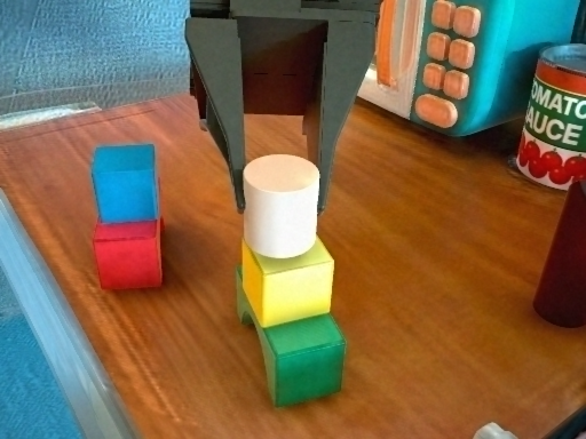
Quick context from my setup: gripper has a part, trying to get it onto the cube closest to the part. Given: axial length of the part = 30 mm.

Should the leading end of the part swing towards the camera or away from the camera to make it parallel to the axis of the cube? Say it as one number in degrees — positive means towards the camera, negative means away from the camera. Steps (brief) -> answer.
Leading end at [280, 236]
20 mm back along its center line: [281, 194]
If it were straight, that would be at [280, 193]
The difference has a component of 0.6 px towards the camera
At about 1.34 px/mm, that's 0.6 / 1.34 = 0.4 mm
Its rear end leans asin(0.4 / 20) = 1° that way, so its leading end points away from the camera
Final answer: 1

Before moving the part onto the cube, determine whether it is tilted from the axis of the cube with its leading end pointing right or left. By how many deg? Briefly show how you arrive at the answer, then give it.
Leading end at [280, 236]
20 mm back along its center line: [281, 194]
If it were straight, that would be at [280, 193]
The difference has a component of 0.1 px right
At about 2.61 px/mm, that's 0.1 / 2.61 = 0.0 mm
Its rear end leans asin(0.0 / 20) = 0° that way
Final answer: 0°
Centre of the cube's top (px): [287, 247]
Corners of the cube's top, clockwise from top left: [240, 234], [309, 222], [337, 261], [262, 276]
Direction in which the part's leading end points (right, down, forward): [-0.03, 0.82, 0.57]

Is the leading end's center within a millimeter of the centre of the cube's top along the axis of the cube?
No
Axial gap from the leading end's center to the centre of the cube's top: 5.8 mm
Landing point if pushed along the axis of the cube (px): [279, 248]
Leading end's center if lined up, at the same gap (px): [288, 235]
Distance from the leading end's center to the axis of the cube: 3.3 mm
